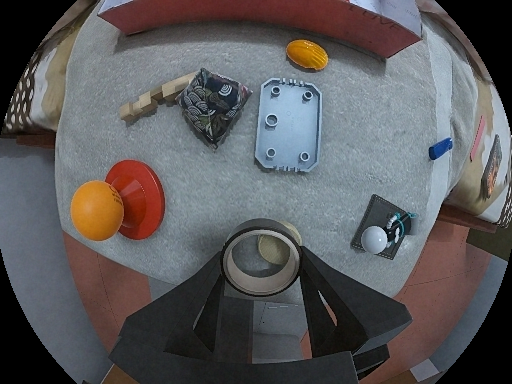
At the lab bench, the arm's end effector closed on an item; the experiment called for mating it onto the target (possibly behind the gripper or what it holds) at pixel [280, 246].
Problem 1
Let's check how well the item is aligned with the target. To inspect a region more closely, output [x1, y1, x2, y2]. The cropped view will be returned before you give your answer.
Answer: [200, 190, 330, 320]
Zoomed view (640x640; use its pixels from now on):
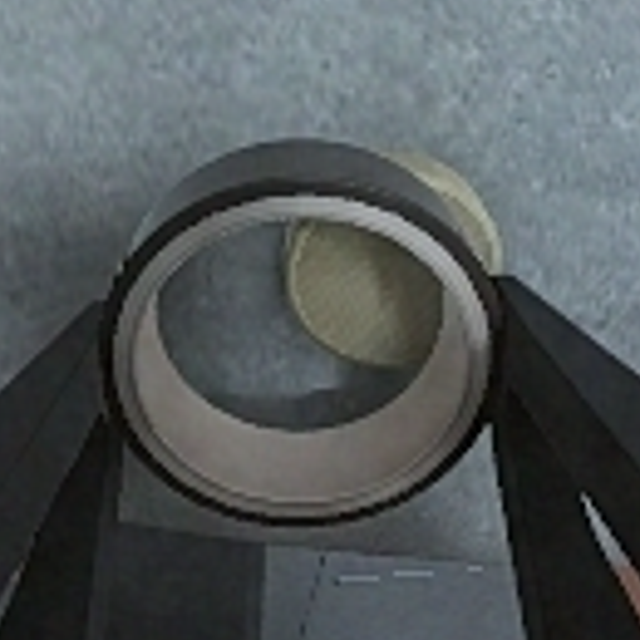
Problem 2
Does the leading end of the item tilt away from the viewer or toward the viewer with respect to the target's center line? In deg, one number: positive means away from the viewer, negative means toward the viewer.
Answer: 1
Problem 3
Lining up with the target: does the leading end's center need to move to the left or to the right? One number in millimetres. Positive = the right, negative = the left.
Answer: 13.9
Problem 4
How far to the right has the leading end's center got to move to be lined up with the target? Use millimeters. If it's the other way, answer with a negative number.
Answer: 13.9
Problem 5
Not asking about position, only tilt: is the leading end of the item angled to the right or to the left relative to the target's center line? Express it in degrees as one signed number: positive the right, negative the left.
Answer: 0
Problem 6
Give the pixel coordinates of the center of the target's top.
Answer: (396, 277)
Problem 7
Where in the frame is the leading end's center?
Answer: (300, 310)
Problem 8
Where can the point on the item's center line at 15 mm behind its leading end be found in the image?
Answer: (302, 364)
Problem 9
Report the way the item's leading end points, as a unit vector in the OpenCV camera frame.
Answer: [0.01, -0.11, 0.99]
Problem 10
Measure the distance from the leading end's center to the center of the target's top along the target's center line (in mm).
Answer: 9.5 mm
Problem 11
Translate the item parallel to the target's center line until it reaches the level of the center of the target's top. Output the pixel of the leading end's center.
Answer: (298, 281)
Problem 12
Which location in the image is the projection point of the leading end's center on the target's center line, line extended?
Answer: (404, 306)
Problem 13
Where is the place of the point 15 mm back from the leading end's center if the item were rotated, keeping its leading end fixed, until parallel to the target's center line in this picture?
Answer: (302, 366)
